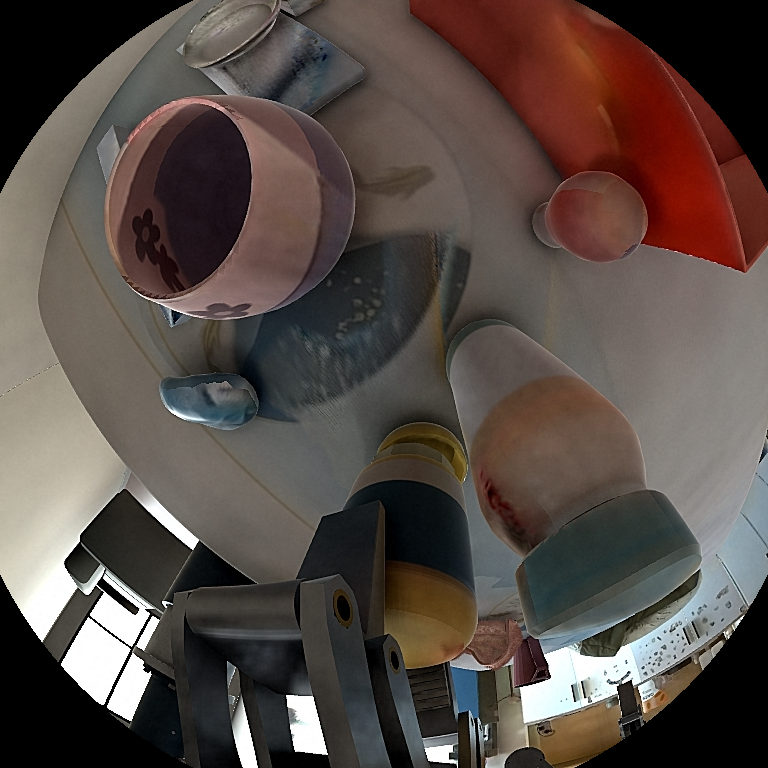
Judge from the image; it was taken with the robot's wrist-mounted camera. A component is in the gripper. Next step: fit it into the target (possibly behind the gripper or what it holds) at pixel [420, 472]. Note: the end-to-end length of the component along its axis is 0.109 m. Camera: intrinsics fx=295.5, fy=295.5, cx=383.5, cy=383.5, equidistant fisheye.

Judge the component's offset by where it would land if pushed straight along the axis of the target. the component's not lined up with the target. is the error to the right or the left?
to the left

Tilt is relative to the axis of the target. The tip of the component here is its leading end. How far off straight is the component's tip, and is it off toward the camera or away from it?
8°, away from the camera

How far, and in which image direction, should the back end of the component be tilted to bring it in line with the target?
4° to the right

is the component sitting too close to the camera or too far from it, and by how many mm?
too close to the camera, 4.5 mm

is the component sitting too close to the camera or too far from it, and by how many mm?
too close to the camera, 4.5 mm
